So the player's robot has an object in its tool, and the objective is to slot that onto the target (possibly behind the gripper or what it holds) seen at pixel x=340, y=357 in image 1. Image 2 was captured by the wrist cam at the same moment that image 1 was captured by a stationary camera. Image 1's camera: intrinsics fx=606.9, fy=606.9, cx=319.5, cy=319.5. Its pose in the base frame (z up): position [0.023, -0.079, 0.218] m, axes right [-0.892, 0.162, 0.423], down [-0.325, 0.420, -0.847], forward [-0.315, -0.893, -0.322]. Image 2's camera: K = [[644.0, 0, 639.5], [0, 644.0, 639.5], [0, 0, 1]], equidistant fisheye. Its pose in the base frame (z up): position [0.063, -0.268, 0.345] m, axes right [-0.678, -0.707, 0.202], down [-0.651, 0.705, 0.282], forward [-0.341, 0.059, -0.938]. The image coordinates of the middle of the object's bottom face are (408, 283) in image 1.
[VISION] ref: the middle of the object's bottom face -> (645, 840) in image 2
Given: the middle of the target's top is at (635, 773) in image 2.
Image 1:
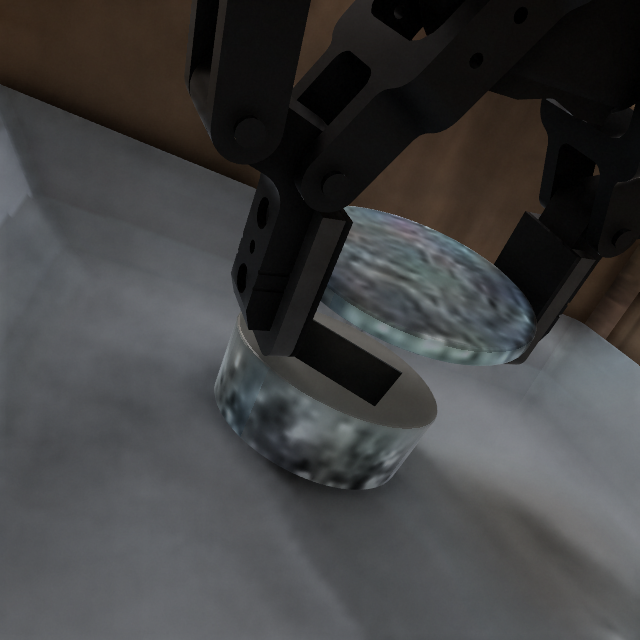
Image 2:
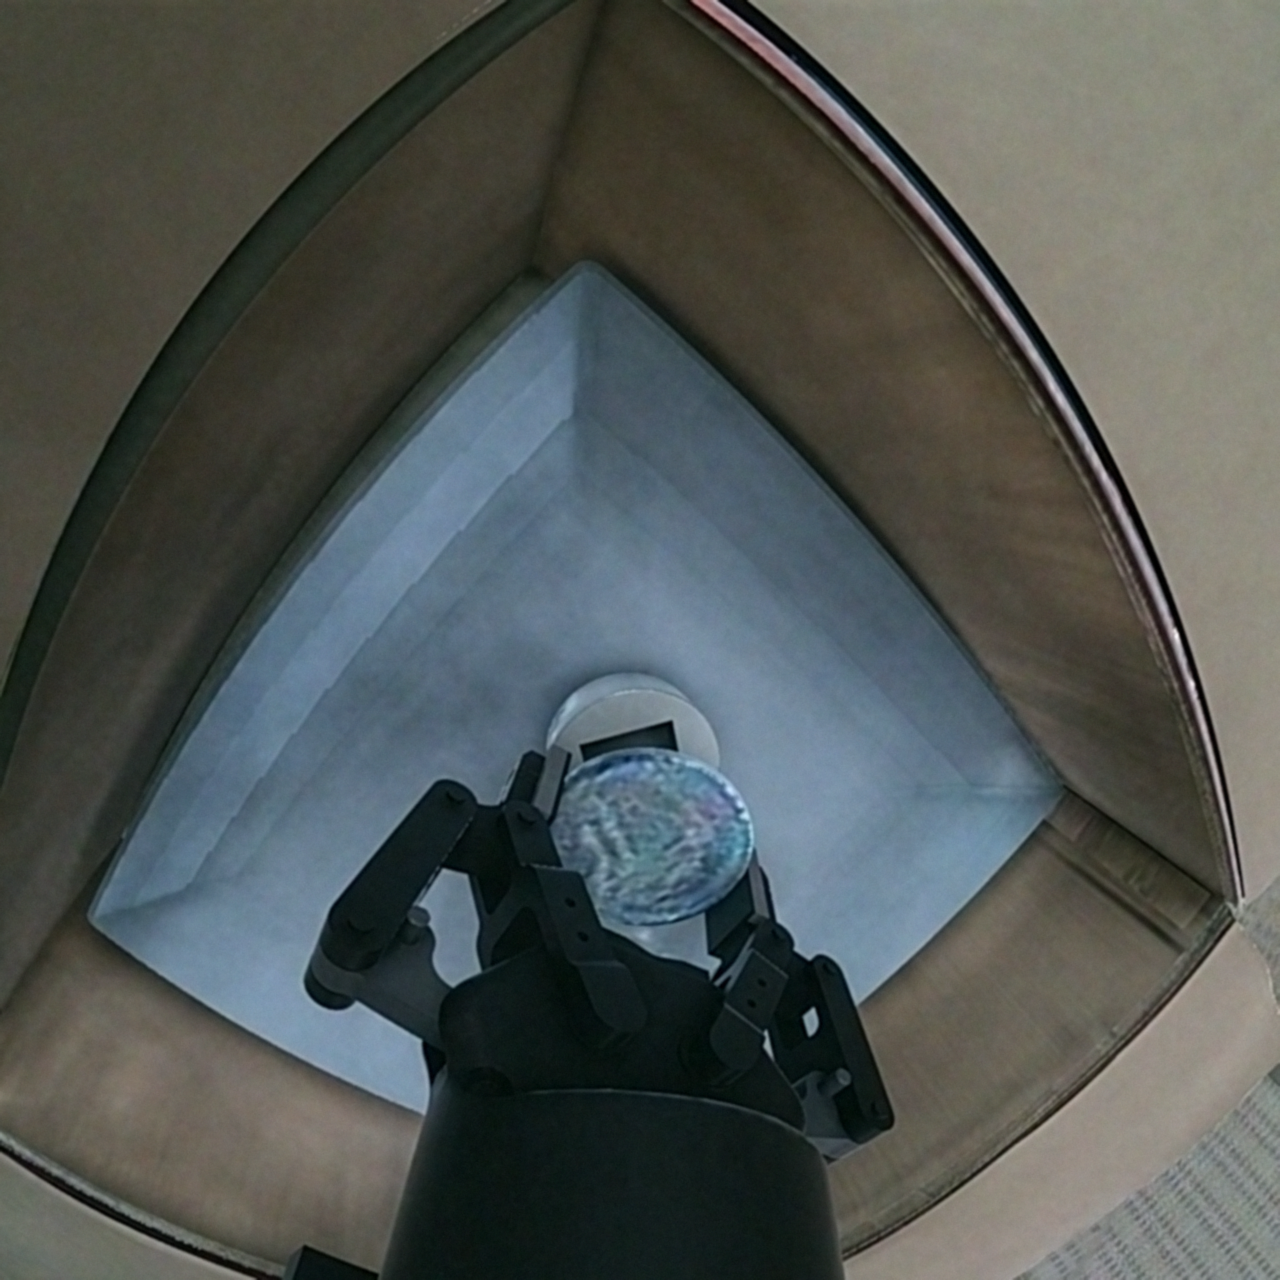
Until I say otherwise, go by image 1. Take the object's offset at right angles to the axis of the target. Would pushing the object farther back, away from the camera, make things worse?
No
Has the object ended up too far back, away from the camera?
No
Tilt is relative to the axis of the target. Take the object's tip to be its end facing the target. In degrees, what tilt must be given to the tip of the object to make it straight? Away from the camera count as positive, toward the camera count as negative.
-12.1°
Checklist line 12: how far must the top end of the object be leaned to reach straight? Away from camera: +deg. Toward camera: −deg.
12.1°
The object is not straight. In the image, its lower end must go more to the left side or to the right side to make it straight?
left
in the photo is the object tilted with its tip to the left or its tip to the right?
right
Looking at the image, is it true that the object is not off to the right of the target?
No
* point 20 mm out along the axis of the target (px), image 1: (373, 295)
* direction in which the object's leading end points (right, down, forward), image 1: [-0.32, 0.80, 0.51]
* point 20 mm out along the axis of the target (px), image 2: (648, 803)
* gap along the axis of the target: 28.2 mm
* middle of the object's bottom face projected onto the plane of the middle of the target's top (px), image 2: (627, 794)
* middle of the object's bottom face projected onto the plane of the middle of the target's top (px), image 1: (358, 375)
